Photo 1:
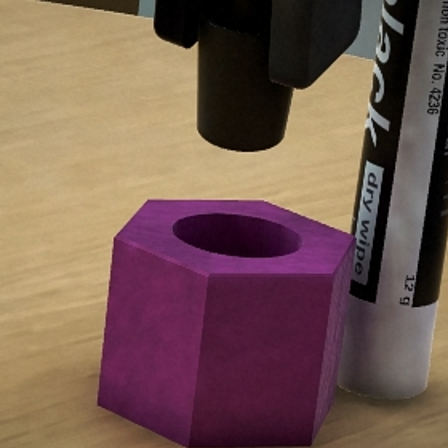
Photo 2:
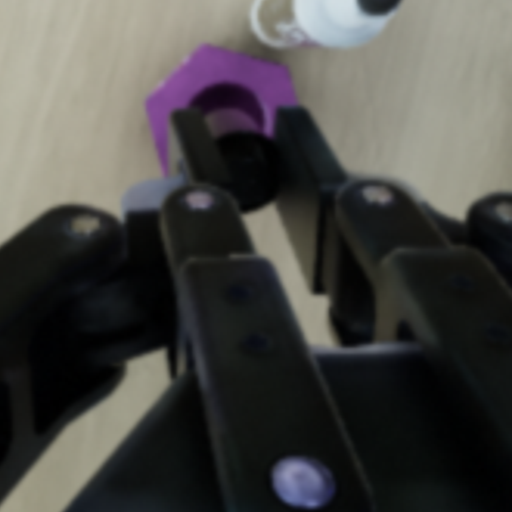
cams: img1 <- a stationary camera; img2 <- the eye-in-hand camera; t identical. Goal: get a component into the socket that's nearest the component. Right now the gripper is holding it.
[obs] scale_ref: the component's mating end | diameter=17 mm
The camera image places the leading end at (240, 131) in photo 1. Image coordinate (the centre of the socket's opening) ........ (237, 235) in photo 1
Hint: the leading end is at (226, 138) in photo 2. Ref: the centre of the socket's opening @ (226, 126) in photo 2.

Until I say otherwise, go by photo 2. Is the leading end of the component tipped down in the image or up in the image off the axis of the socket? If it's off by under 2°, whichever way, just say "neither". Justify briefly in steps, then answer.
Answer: Leading end at (226, 138)
20 mm back along its center line: (240, 168)
If it were straight, that would be at (232, 150)
The difference has a component of 18.3 px down in the image
At about 4.75 px/mm, that's 18.3 / 4.75 = 3.9 mm
Its rear end leans asin(3.9 / 20) = 11° that way, so its leading end points up in the image
Answer: up
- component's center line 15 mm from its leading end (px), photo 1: (248, 52)
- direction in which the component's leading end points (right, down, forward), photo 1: [-0.09, 0.83, 0.56]
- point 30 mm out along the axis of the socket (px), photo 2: (235, 141)
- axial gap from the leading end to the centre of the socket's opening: 18.7 mm
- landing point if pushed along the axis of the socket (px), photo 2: (221, 129)
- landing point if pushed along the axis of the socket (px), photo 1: (228, 234)
